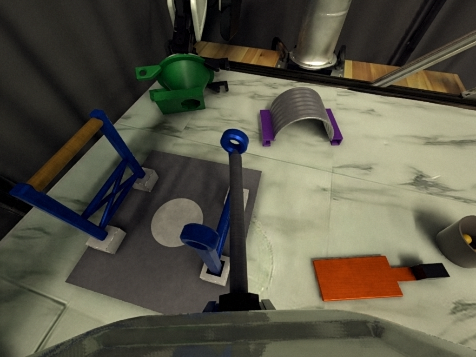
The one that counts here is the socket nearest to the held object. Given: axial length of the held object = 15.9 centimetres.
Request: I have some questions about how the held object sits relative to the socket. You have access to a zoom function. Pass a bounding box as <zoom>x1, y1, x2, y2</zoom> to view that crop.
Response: <zoom>190, 110, 290, 210</zoom>
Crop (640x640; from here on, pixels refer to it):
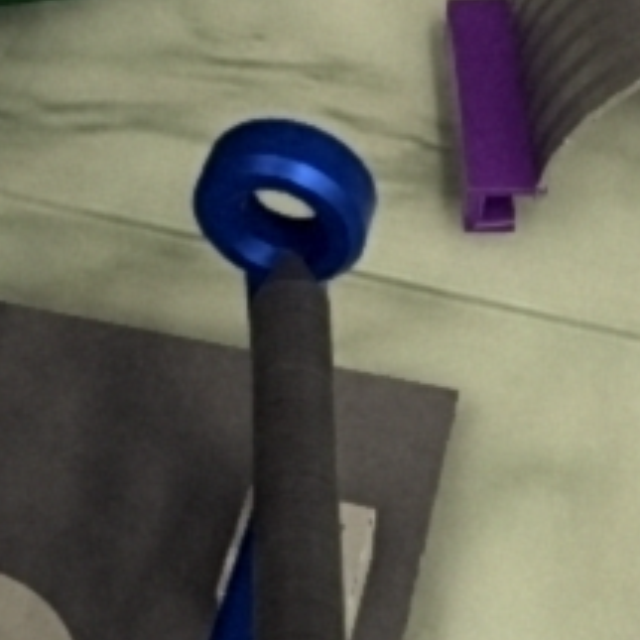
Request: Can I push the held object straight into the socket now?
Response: No. Swing the held object's tail end 15° to the left and 6° further from the camera, pivoting on its leading end. Shift the held object 4 mm to the left and 3 mm nearer to the camera. Then slide it straight in.
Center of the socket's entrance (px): (274, 231)
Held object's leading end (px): (290, 261)
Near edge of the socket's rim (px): (286, 196)
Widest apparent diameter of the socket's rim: 106 px
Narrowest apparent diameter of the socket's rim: 70 px
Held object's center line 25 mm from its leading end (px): (293, 387)
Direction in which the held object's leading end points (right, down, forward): [-0.03, -0.81, 0.58]
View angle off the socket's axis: 49°
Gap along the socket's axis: 2 mm
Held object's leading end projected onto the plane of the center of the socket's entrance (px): (292, 253)
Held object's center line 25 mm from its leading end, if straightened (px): (246, 386)
